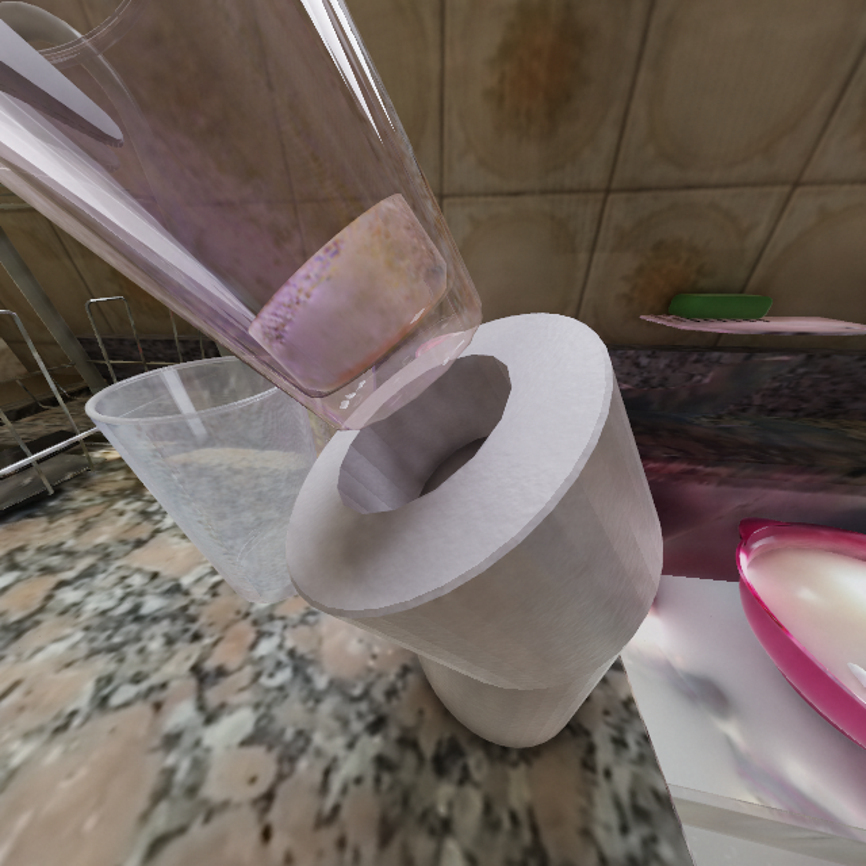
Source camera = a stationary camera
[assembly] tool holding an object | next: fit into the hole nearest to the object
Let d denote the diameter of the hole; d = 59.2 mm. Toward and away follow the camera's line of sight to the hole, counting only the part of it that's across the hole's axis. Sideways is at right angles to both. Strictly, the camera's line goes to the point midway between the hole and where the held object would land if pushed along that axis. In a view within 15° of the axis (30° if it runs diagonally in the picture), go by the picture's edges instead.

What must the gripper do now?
Tilt the object's back end 2° closer to the camera, pivoting on its leading end. Shift the object 8.0 mm left and 3.6 mm closer to the camera. Then slide it straight in.
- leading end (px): [406, 367]
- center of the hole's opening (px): [414, 421]
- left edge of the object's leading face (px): [339, 426]
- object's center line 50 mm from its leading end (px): [243, 168]
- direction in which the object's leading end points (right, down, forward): [0.59, 0.66, 0.47]
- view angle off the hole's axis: 64°
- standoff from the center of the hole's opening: 12.7 mm
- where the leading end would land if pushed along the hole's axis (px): [432, 400]
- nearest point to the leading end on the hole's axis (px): [386, 389]
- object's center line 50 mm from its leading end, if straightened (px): [244, 160]
